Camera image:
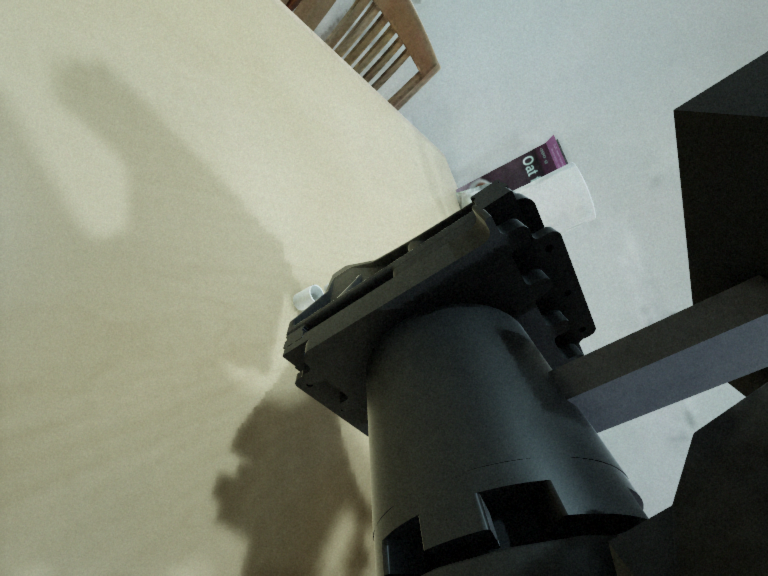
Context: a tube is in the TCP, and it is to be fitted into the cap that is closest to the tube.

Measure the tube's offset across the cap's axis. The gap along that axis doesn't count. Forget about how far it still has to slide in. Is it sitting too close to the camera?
Yes
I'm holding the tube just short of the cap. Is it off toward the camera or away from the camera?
It's off toward the camera.
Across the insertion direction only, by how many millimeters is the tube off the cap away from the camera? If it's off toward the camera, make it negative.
-7 mm
